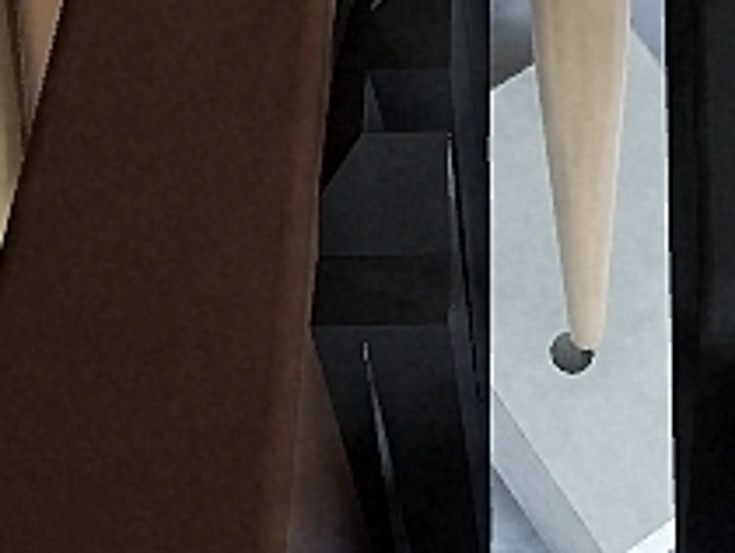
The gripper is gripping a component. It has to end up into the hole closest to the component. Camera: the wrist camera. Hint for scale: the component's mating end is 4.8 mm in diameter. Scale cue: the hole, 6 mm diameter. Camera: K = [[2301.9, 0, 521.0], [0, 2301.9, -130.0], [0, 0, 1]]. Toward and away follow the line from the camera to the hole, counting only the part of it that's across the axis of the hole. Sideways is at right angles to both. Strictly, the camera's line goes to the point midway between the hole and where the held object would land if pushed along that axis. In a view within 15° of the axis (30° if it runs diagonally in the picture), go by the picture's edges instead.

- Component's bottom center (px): [586, 333]
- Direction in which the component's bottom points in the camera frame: [0.03, 0.35, 0.94]
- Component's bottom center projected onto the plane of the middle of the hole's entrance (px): [575, 363]
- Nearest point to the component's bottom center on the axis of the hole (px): [582, 321]
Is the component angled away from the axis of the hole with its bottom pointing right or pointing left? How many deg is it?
3° right
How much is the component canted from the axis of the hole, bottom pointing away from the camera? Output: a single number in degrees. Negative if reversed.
+8
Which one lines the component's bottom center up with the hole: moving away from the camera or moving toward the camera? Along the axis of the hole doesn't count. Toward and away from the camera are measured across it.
Away
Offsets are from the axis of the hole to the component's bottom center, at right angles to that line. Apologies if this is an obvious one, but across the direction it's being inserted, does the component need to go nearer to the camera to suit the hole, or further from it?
further
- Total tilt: 8°
